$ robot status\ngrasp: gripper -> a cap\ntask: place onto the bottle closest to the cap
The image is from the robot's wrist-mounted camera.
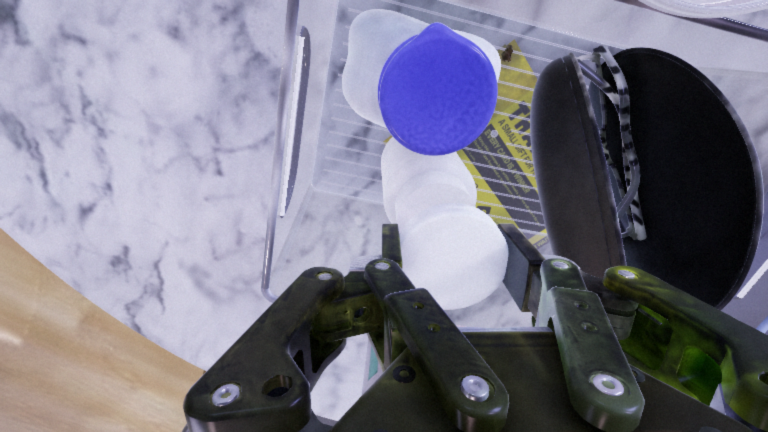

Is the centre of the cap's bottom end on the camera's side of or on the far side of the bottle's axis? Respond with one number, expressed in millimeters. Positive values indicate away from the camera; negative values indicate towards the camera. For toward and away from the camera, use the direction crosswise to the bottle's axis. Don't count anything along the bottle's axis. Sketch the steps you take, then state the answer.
Leading end at (448, 251), bottle at (437, 220)
Gap along the axis ≈ 29.6 mm
Pushed straight on, it lands at (437, 219)
Its miss has a component of 0.7 px towards the camera
Scale that way ≈ 1.71 px/mm
Offset = 0.7 / 1.71 = 0.4 mm
Final answer: -0.4
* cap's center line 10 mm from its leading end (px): (452, 263)
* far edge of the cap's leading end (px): (461, 292)
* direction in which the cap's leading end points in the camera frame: [-0.02, -0.43, 0.90]
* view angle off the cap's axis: 32 deg
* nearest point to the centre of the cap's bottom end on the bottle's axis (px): (447, 252)
